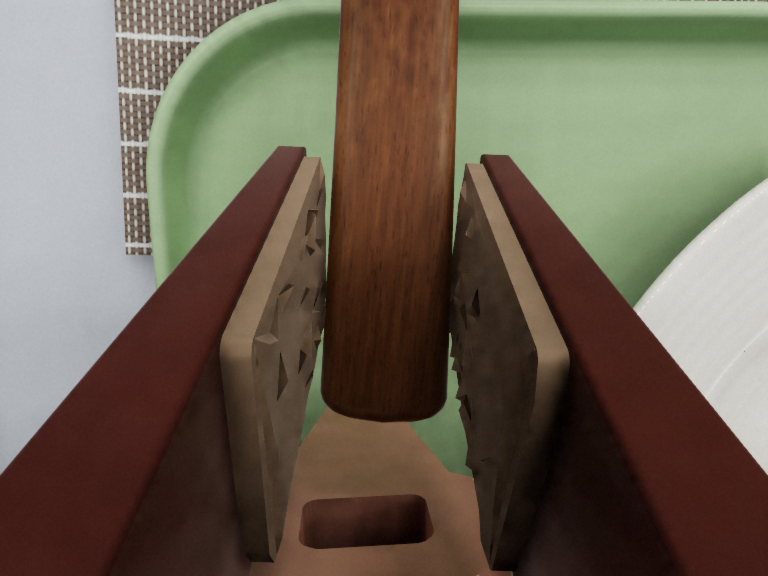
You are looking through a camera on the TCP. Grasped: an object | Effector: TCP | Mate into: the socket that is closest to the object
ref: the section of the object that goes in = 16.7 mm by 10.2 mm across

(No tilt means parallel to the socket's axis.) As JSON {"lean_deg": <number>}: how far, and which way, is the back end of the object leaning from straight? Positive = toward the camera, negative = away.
{"lean_deg": -5}
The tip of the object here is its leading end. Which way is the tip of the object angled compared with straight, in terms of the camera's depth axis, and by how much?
Toward the camera, 5°
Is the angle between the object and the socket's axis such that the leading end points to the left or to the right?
Left
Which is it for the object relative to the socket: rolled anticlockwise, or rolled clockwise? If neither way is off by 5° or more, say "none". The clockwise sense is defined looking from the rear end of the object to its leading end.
none
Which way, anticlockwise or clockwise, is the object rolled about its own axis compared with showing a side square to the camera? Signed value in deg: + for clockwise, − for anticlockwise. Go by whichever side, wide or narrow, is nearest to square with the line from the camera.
-1
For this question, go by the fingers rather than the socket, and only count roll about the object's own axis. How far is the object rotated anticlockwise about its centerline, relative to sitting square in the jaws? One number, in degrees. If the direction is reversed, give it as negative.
0
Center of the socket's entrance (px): [365, 519]
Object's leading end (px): [383, 415]
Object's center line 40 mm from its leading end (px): [395, 117]
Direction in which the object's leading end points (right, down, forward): [-0.04, 1.00, 0.08]
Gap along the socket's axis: 15.6 mm
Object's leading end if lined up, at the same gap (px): [362, 415]
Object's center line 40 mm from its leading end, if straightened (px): [376, 111]
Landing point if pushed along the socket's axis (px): [386, 520]
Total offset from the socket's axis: 2.9 mm
